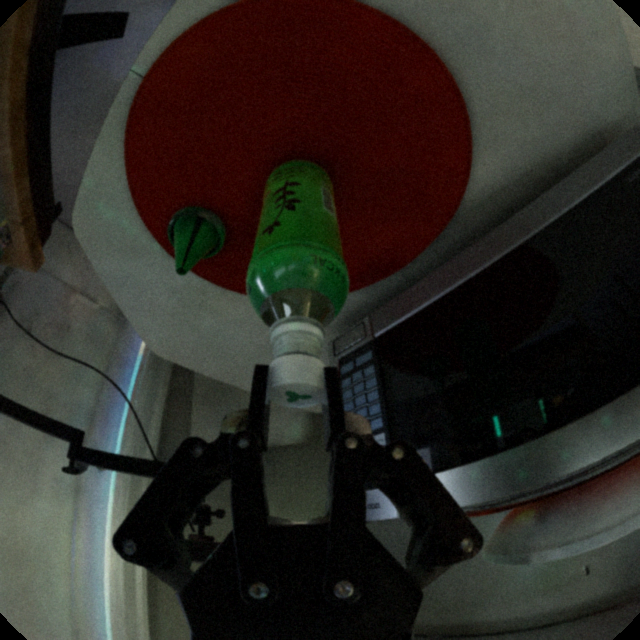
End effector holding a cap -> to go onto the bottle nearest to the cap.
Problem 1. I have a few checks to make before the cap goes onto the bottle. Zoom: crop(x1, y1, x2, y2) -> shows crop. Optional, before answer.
crop(240, 330, 340, 430)
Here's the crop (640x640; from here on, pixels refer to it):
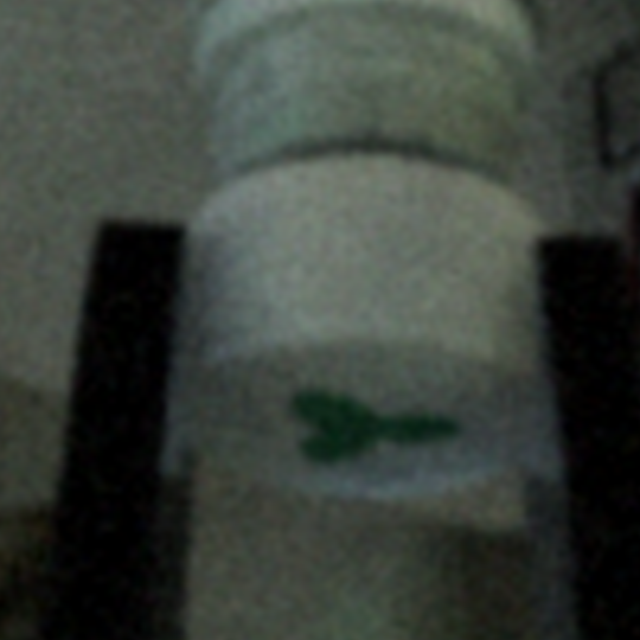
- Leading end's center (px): (365, 249)
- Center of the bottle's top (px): (368, 209)
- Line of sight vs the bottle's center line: 60.5 degrees
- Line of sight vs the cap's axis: 59.5 degrees
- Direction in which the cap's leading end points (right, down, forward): [-0.04, -0.77, 0.64]
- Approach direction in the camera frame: [-0.05, -0.79, 0.61]
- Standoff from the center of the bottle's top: 6 mm
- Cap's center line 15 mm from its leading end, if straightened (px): (367, 416)
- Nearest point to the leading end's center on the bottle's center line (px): (368, 267)
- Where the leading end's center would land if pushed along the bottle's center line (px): (365, 191)
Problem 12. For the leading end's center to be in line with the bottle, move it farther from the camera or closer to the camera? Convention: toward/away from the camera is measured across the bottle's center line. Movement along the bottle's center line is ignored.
Farther
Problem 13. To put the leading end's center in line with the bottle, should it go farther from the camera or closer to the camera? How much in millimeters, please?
Farther, 3 mm
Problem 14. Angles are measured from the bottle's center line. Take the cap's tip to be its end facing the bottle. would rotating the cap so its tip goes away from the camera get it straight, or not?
no
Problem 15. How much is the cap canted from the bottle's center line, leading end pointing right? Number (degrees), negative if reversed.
0.7
